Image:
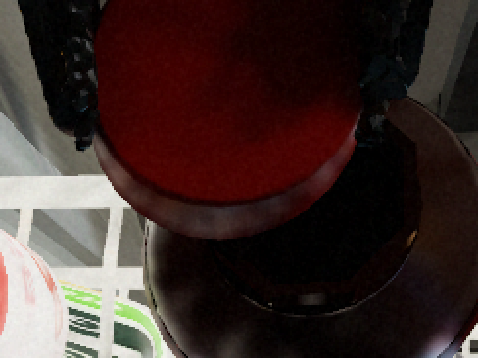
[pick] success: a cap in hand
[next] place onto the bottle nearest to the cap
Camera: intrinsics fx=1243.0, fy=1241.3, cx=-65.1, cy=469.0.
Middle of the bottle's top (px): (311, 196)
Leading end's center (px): (223, 103)
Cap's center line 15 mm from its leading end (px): (225, 67)
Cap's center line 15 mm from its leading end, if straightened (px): (212, 65)
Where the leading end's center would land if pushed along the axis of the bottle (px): (226, 113)
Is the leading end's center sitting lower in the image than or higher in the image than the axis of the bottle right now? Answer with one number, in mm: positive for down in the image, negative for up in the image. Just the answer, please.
-10.4
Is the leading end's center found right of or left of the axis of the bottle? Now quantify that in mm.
Left, 9.6 mm
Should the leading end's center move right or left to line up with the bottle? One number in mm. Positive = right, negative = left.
9.6
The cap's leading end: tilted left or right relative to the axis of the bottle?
Left
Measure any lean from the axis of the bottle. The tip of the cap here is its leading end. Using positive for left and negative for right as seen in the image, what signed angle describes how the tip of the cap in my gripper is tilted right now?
5°
